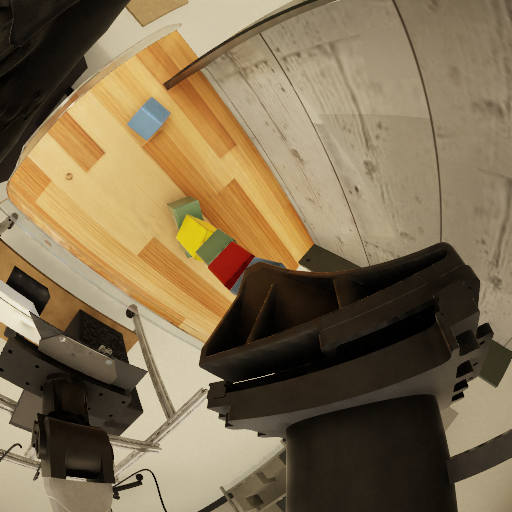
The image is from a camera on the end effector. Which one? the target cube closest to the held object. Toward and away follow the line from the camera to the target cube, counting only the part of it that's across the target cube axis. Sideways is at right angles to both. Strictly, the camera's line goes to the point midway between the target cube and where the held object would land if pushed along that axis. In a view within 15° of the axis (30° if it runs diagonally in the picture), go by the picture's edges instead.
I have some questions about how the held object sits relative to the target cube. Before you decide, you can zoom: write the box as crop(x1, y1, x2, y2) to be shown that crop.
crop(190, 210, 290, 310)
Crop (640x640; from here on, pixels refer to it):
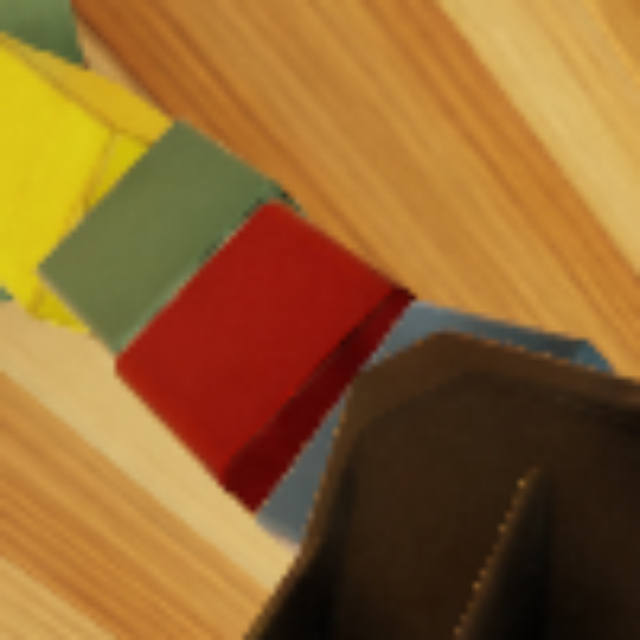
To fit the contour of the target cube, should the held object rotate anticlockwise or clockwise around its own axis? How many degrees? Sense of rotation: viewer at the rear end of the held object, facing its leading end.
clockwise, 1 degree
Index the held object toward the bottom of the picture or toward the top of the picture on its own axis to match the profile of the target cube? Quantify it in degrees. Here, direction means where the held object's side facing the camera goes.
up, 1 degree
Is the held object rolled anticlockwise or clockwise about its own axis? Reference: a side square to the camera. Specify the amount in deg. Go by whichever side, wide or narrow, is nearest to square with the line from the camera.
clockwise, 17 degrees
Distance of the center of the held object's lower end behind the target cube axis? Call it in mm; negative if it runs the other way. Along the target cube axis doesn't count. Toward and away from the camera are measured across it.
0.1
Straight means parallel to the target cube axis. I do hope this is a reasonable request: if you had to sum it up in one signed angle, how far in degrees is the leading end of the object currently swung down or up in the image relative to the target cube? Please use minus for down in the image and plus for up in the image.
-11°
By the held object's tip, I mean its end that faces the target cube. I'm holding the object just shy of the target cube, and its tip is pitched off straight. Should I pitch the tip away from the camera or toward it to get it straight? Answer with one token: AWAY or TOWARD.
TOWARD
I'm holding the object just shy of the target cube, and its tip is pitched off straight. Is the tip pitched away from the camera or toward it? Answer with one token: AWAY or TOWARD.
AWAY
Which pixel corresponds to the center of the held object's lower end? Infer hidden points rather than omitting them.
[415, 482]
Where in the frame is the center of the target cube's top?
[378, 452]
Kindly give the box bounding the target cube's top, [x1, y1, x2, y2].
[208, 276, 529, 610]
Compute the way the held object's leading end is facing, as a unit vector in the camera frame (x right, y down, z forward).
[-0.56, -0.13, 0.82]
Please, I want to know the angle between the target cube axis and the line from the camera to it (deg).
43 degrees
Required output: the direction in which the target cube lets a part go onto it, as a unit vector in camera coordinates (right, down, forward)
[-0.53, -0.37, 0.76]
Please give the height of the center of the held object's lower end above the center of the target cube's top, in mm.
7.4 mm
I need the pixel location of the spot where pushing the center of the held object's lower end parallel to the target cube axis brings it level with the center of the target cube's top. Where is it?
[380, 452]
